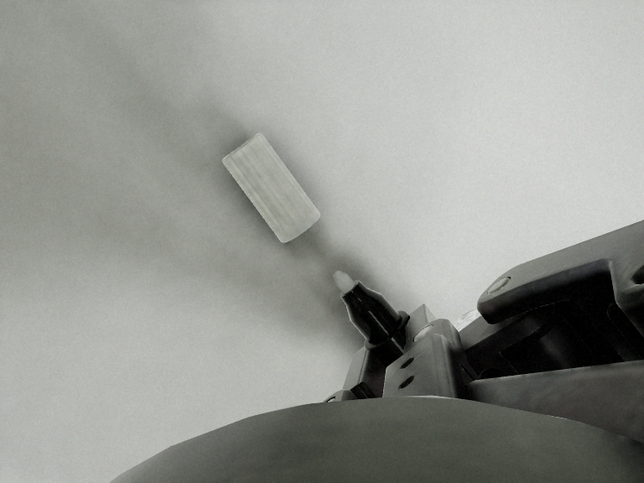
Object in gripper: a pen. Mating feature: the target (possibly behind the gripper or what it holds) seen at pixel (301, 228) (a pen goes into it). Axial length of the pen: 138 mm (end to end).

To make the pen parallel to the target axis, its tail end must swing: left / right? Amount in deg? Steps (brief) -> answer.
Leading end at (334, 271)
20 mm back along its center line: (382, 326)
If it were straight, that would be at (376, 328)
The difference has a component of 6.0 px right
At about 3.69 px/mm, that's 6.0 / 3.69 = 1.6 mm
Its tail end leans asin(1.6 / 20) = 5° that way, so its leading end points left
Answer: Left, 5°
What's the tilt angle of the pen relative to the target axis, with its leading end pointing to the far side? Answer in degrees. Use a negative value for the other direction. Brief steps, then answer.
Leading end at (334, 271)
20 mm back along its center line: (382, 326)
If it were straight, that would be at (376, 328)
The difference has a component of 1.5 px to the near side
At about 1.45 px/mm, that's 1.5 / 1.45 = 1.0 mm
Its tail end leans asin(1.0 / 20) = 3° that way, so its leading end points to the far side
Answer: 3
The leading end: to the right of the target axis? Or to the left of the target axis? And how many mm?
Right, 0.4 mm
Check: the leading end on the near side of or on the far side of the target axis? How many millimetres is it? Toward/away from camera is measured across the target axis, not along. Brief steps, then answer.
Leading end at (334, 271), target at (301, 228)
Gap along the axis ≈ 12.8 mm
Pushed straight in, it lands at (306, 233)
Its miss has a component of 7.5 px to the near side
Scale that way ≈ 0.75 px/mm
Offset = 7.5 / 0.75 = 10.0 mm
Answer: Near side, 10.0 mm
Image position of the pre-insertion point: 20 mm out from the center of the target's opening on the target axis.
(342, 284)
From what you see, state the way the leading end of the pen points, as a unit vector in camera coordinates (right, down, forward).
[-0.64, -0.74, -0.18]
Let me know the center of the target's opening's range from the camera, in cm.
17.0 cm
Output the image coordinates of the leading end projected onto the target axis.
(327, 264)
